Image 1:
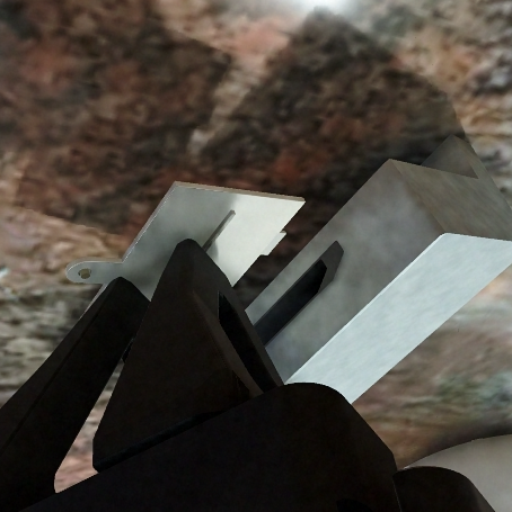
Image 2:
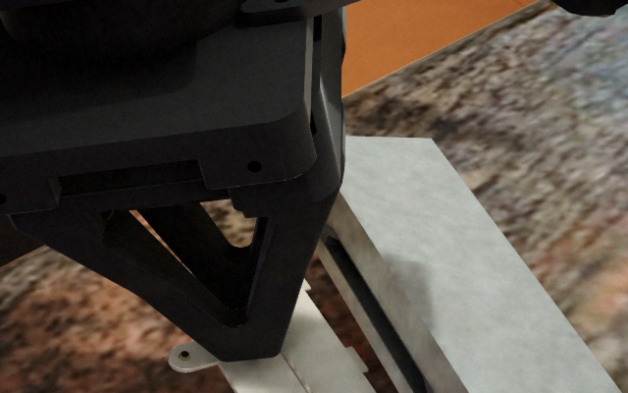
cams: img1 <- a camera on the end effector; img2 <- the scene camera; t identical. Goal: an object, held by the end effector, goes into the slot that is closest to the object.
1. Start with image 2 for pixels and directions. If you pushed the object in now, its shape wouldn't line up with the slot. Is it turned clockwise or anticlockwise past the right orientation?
It's turned clockwise past it.
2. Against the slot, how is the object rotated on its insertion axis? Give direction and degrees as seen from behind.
Clockwise 4°
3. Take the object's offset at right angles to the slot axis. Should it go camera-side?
Yes.
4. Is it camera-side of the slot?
No.
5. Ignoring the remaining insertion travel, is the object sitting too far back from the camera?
Yes.
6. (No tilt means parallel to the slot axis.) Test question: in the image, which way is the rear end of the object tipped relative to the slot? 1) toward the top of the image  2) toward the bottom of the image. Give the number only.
2
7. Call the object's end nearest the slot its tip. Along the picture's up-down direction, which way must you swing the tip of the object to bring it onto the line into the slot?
Downward
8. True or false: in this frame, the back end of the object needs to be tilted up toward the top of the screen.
True
